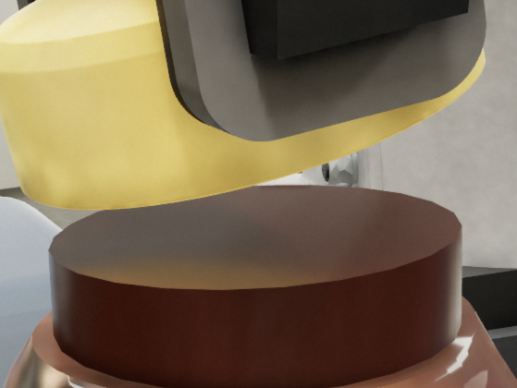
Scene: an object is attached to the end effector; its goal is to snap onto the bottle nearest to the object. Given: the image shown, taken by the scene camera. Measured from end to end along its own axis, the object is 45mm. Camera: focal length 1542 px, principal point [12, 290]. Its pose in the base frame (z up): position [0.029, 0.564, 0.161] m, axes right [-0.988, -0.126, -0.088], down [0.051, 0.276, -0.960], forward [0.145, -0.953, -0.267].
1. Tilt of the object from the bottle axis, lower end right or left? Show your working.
Lower end at [246, 123]
10 mm back along its center line: [215, 16]
If it were straight, that would be at [240, 10]
The difference has a component of 26.1 px left
At about 11.59 px/mm, that's 26.1 / 11.59 = 2.3 mm
Its rear end leans asin(2.3 / 10) = 13° that way, so its lower end points right
So: Right
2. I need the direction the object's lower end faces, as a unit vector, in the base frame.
[-0.23, -0.09, -0.97]
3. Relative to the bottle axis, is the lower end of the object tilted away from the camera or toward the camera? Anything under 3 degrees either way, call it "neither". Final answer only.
Away
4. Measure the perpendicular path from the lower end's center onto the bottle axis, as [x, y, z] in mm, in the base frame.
[0.2, 0.4, 0.0]
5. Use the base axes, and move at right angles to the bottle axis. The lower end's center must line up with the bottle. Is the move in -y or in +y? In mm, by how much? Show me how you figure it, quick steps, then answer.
Move right ≈ -0.2 mm, along [-1.00, 0.01, 0.00]
Move away from the camera ≈ -0.4 mm, along [-0.01, -1.00, 0.00]
y: -0.2 × 0.01 + -0.4 × -1.0 = 0.4 mm
So: +y, 0.4 mm
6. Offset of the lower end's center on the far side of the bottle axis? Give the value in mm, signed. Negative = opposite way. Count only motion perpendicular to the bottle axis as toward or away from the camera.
+0.4
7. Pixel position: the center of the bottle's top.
[249, 228]
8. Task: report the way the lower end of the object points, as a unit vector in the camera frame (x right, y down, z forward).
[0.32, 0.90, 0.31]
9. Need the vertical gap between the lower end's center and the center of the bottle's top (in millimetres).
9.6 mm
